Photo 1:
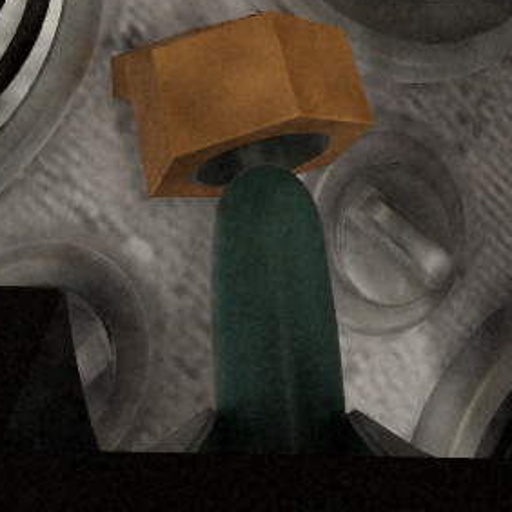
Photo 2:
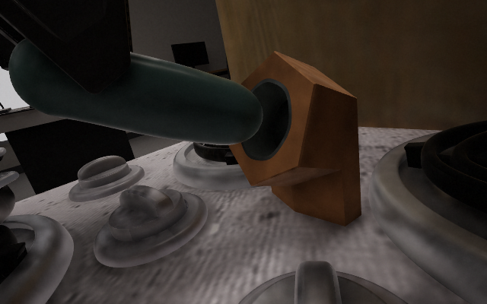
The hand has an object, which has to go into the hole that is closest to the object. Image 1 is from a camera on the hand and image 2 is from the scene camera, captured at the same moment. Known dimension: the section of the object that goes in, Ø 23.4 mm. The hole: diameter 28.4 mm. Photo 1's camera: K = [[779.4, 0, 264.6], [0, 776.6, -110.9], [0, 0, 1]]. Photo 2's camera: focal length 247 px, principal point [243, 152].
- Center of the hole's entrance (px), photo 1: [261, 161]
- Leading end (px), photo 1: [262, 165]
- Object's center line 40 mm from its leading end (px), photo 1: [279, 384]
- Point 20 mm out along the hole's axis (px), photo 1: [286, 259]
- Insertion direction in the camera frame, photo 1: [-0.25, -0.80, 0.54]
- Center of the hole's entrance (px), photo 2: [261, 120]
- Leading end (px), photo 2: [259, 120]
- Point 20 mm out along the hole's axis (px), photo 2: [215, 111]
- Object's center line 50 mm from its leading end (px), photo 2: [110, 87]
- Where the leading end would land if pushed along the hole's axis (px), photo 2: [261, 120]
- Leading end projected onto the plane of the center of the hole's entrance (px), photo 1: [261, 161]
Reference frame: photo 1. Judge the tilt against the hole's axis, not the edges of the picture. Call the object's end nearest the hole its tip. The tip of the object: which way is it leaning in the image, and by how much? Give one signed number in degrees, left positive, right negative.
-10°
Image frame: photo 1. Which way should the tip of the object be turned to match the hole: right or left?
Left
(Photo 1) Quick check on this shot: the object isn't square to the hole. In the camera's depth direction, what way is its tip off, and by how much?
Away from the camera, 6°
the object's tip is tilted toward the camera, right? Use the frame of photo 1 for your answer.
no
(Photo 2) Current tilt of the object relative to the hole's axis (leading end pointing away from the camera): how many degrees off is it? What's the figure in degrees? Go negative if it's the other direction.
-11
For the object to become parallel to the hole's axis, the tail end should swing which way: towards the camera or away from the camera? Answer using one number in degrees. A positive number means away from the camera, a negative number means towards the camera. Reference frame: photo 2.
-11
